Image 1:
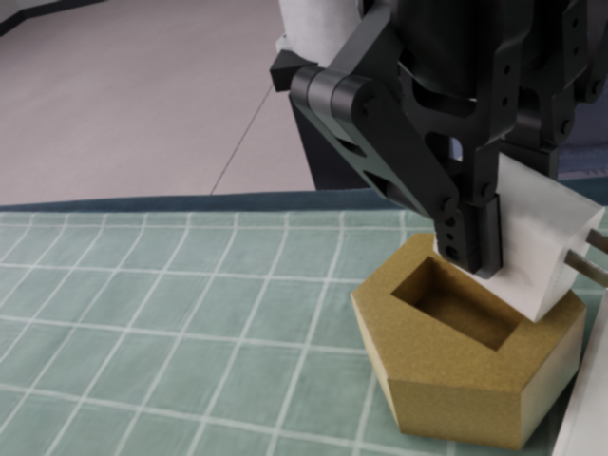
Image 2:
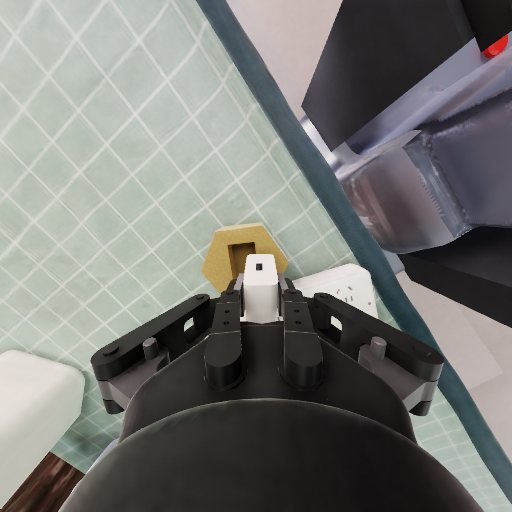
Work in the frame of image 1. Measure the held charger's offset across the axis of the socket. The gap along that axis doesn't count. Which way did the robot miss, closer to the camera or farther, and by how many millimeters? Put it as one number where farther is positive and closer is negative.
+9 mm
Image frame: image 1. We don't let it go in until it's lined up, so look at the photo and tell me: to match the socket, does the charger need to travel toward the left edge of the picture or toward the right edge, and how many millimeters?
Toward the left edge, 16 mm
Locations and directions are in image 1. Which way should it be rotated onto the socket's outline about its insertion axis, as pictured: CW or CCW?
CCW
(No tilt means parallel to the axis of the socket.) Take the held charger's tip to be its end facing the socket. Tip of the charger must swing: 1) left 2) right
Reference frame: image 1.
2
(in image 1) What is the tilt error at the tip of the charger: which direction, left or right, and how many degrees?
Left, 9°
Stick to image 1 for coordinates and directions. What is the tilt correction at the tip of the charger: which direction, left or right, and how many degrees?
Right, 9°
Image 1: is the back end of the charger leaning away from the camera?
no
